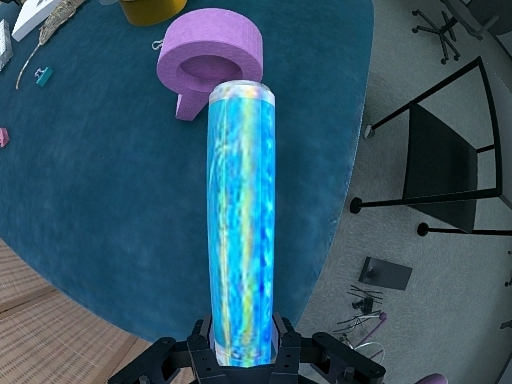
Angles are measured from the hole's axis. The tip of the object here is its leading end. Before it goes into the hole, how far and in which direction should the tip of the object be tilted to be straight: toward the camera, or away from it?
6.7° away from the camera

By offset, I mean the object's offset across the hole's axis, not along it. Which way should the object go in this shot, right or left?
It should go left.

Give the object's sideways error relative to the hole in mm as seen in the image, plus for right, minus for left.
+25 mm
